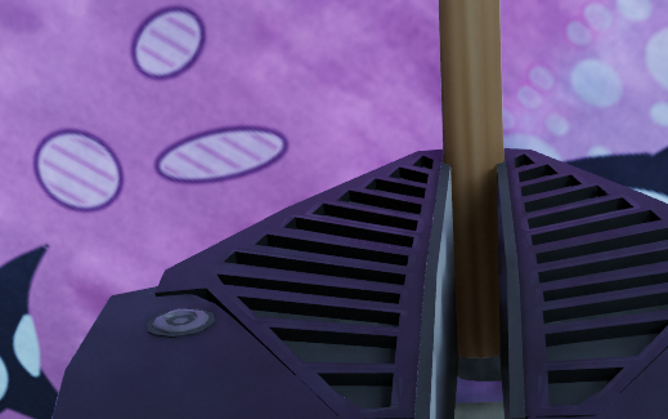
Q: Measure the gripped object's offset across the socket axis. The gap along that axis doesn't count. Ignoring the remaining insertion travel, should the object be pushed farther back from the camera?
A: Yes.

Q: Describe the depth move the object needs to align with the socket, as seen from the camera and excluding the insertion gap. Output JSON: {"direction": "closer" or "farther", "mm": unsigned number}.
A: {"direction": "farther", "mm": 2}

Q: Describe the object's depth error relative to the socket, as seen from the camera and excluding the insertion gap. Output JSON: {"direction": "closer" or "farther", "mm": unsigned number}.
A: {"direction": "closer", "mm": 2}

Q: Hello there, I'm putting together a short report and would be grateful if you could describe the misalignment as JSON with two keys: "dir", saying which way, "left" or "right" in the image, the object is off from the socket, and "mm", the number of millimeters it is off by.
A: {"dir": "left", "mm": 2}

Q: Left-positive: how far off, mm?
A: 2 mm

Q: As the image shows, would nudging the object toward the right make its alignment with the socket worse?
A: No
